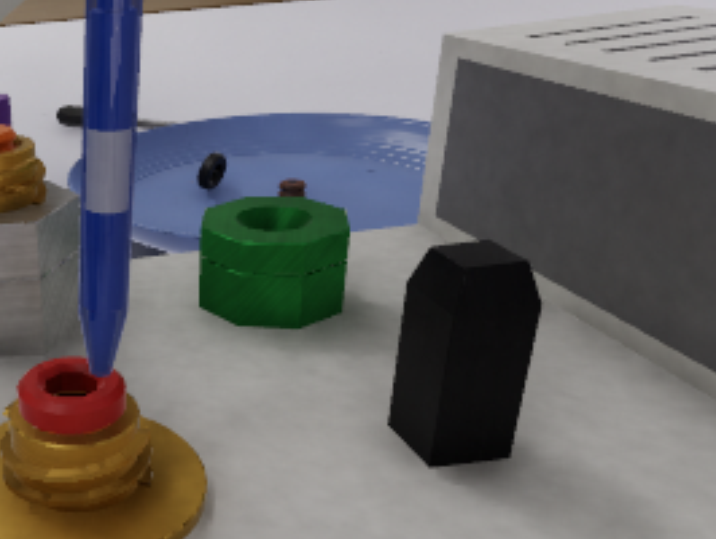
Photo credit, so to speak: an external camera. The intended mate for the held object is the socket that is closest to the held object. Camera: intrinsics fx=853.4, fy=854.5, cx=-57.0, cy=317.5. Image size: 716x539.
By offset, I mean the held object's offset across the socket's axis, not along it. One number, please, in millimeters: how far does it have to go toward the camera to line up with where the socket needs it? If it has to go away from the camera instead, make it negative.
-2.0 mm
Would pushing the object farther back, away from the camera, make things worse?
No
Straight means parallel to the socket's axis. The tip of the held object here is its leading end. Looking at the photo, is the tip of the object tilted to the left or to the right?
To the left.
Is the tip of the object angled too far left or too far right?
Too far left
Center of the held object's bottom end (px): (100, 372)
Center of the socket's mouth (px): (70, 379)
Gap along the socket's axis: 2.2 mm
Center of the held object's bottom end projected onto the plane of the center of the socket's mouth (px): (101, 384)
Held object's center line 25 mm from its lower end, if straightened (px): (95, 227)
